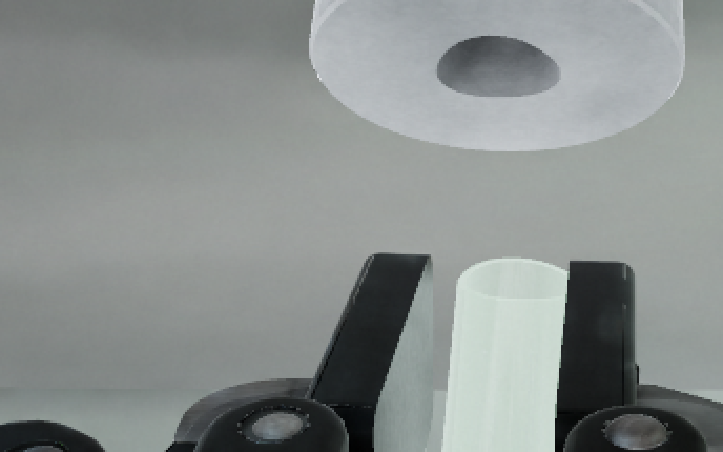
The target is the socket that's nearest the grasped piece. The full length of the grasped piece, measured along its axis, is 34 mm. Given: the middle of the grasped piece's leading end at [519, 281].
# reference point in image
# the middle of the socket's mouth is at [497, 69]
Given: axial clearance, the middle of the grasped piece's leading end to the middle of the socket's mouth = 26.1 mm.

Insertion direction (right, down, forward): [0.02, -0.82, 0.57]
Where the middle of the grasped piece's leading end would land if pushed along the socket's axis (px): [527, 90]
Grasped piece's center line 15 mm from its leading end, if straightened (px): [514, 407]

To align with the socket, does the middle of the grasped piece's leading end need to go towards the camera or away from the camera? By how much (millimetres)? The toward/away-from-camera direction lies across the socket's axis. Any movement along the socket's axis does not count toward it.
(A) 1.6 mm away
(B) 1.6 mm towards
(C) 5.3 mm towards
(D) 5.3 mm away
C
